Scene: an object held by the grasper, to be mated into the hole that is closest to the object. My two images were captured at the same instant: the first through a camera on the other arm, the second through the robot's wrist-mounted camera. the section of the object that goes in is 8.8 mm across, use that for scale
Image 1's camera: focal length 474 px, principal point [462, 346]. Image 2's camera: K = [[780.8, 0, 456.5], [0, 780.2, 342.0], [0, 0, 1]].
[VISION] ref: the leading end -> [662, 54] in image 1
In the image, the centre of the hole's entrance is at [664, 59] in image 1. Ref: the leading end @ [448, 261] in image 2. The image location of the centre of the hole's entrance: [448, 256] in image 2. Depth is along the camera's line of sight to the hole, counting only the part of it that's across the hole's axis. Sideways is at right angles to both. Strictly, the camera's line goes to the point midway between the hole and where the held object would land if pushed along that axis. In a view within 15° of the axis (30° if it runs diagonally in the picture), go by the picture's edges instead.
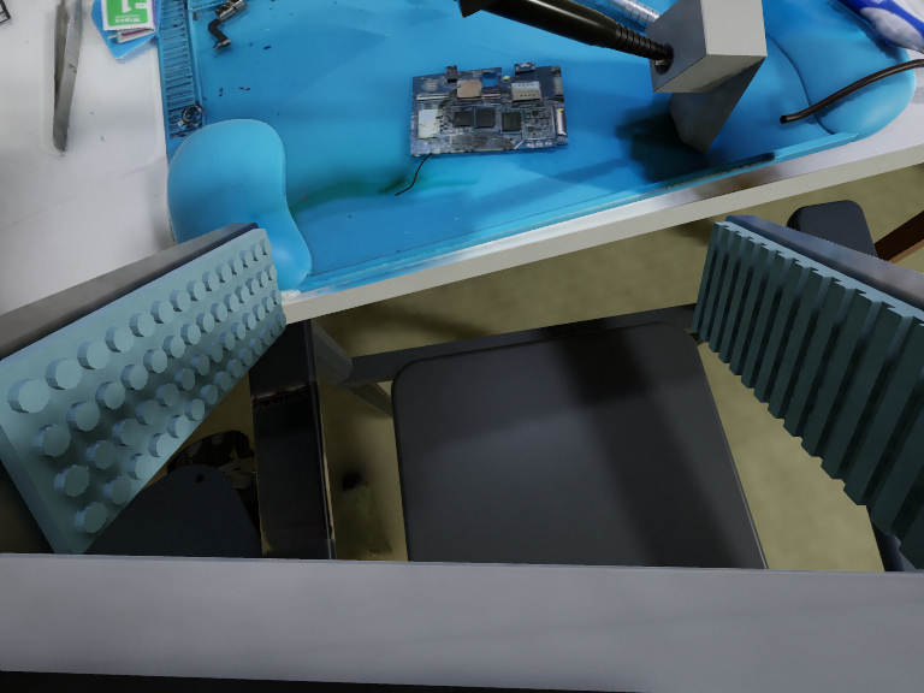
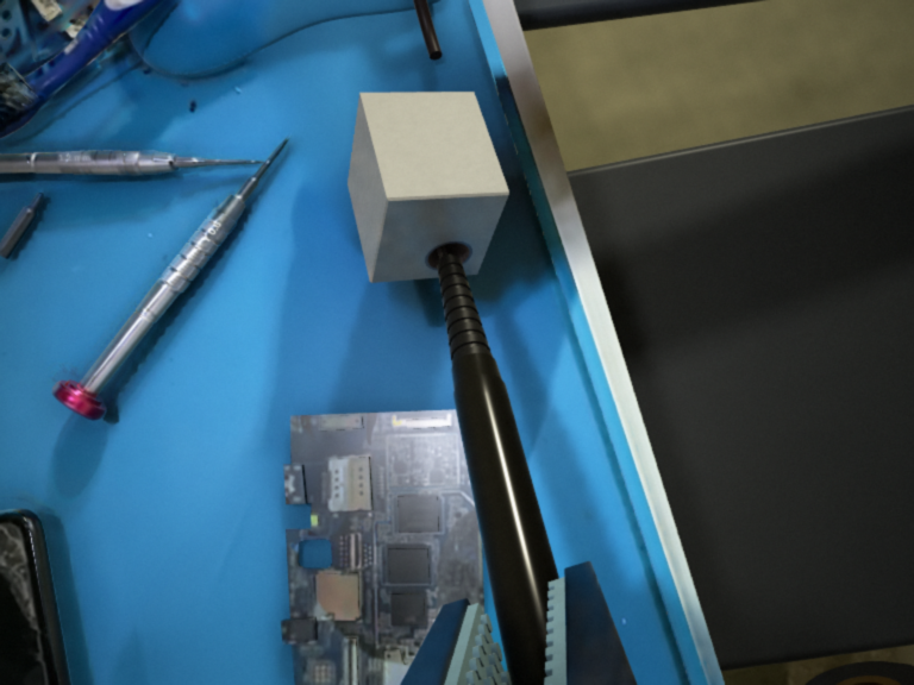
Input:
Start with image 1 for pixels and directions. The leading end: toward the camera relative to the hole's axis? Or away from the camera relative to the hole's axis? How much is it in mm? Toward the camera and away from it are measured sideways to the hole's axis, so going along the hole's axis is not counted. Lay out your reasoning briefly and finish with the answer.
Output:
Image 1: leading end at [662, 54], hole at [664, 59]
Image 2: leading end at [448, 261], hole at [448, 256]
Let g be the gap along the axis, d the offset away from image 1's camera, and s the offset downward in image 1
s ≈ -2.3 mm
In image 1 it looks 1.5 mm out along the axis: 0.75 g + 0.66 d = 1.5
In image 2 it looks -0.4 mm across the axis (right is positive): -0.77 d + 0.64 s = -0.4
Solving: g = 3.2 mm, d = -1.4 mm
Answer: 1.4 mm toward

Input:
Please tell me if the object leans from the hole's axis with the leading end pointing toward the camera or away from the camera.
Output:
away

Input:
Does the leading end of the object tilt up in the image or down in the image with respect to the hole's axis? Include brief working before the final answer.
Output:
Leading end at [662, 54]
50 mm back along its center line: [583, 25]
If it were straight, that would be at [570, 51]
The difference has a component of 26.6 px up in the image
At about 2.82 px/mm, that's 26.6 / 2.82 = 9.4 mm
Its tail end leans asin(9.4 / 50) = 11° that way, so its leading end points down in the image
Answer: down
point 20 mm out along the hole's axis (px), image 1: [629, 58]
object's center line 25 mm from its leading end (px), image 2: [465, 332]
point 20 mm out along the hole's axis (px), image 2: [467, 320]
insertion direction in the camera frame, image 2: [-0.24, -0.85, 0.46]
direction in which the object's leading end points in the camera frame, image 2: [-0.17, -0.75, 0.64]
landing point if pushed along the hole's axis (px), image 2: [445, 251]
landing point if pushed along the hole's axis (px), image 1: [667, 54]
